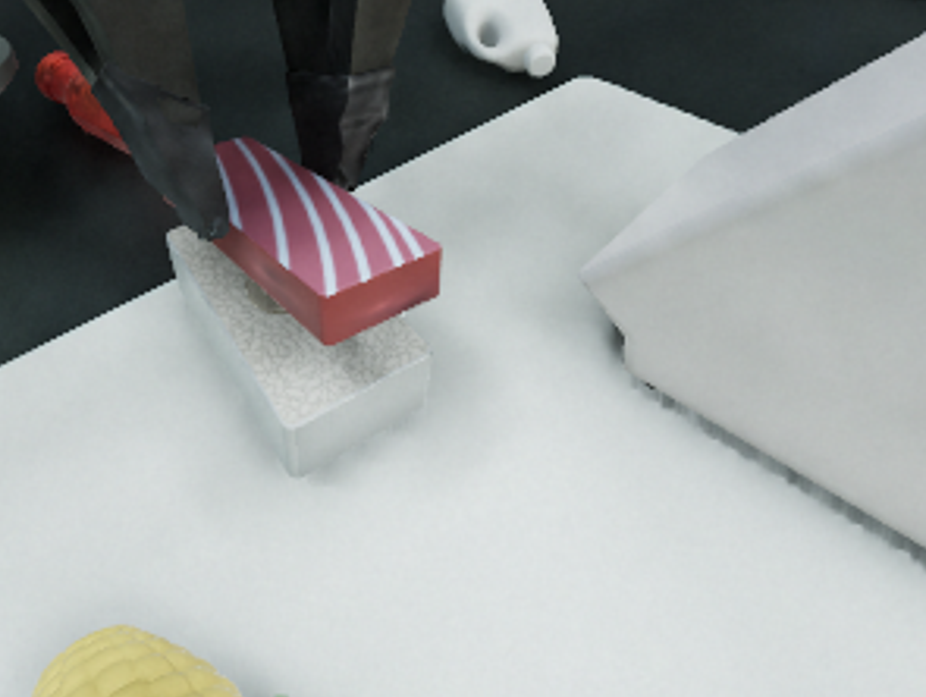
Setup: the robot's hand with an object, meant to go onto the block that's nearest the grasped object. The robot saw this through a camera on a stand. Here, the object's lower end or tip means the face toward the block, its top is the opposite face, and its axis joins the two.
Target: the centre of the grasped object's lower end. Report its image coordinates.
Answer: (279, 239)
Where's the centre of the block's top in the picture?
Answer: (284, 283)
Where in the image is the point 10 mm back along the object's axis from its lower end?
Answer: (275, 198)
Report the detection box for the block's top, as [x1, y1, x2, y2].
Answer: [160, 185, 439, 430]
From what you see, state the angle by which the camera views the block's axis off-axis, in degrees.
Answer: 45°
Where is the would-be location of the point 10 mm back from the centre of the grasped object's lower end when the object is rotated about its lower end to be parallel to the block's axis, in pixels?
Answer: (276, 204)
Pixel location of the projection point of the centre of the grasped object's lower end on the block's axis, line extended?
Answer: (279, 239)
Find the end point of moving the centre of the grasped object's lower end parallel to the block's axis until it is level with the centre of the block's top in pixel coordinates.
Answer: (283, 282)
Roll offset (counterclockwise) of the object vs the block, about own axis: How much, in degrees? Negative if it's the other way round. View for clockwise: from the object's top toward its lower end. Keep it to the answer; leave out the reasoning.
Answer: 3
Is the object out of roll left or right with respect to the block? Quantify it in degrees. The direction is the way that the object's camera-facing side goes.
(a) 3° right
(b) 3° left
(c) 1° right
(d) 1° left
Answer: a
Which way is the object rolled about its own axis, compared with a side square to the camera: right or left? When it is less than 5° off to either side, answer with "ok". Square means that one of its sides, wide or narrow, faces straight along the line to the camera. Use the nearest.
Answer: right
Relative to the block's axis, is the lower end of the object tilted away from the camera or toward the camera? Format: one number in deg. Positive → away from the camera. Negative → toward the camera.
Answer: -12
